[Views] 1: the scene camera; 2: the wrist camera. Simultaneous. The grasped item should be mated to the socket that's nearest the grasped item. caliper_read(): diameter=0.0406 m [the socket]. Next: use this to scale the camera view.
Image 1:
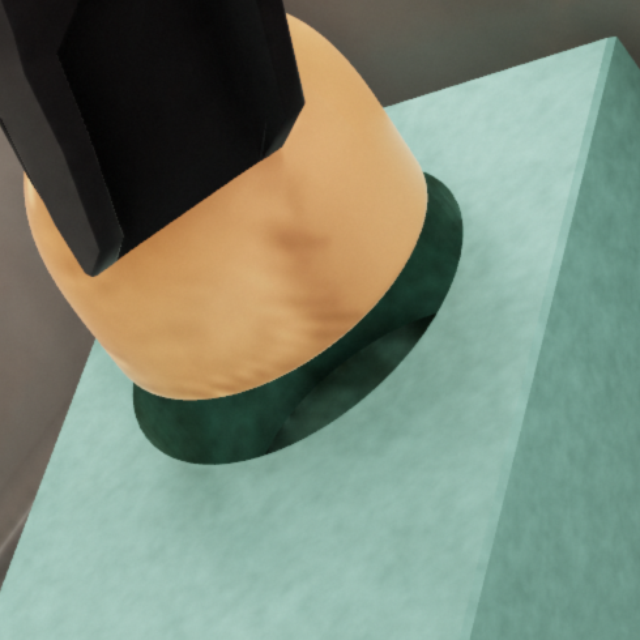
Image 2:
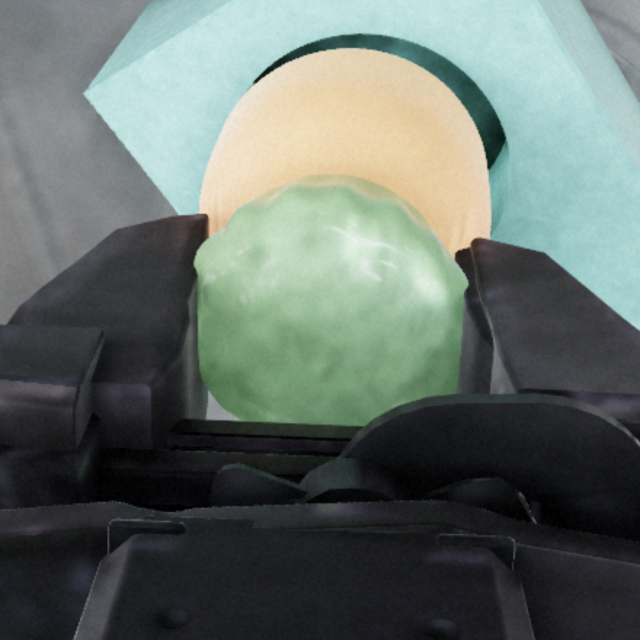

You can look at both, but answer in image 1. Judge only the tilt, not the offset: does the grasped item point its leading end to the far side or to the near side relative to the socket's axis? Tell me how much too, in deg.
1° to the far side
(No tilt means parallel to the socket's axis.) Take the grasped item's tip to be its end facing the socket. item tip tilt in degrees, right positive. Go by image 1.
-4
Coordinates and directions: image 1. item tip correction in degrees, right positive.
4
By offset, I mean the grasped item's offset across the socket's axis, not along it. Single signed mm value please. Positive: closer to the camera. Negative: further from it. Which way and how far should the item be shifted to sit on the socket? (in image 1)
2
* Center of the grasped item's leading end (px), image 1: [267, 268]
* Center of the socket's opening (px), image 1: [293, 311]
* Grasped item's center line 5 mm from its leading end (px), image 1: [243, 234]
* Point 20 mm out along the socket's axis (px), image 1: [186, 180]
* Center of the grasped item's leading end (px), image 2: [351, 178]
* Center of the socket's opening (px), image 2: [367, 170]
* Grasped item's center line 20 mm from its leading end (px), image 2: [339, 247]
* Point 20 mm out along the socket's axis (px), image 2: [351, 244]
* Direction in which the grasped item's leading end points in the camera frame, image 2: [0.09, -0.48, 0.87]
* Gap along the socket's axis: 5 mm
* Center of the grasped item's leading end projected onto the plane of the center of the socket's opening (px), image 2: [355, 162]
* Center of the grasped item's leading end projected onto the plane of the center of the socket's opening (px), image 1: [292, 299]
